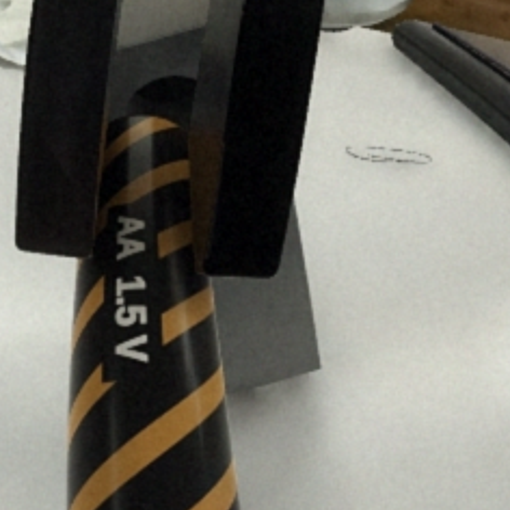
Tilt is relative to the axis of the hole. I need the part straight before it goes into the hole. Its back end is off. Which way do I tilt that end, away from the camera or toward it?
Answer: Toward the camera.
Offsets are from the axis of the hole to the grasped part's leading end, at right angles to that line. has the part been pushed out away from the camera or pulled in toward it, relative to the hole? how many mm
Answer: pulled in toward the camera, 3.6 mm
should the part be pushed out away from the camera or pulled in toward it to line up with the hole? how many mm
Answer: pushed out away from the camera, 3.6 mm
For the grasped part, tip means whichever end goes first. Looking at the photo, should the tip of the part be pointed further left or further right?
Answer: It should be pointed further left.
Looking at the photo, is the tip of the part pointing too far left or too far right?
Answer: It's pointing too far right.
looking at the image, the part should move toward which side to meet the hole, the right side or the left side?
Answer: the right side
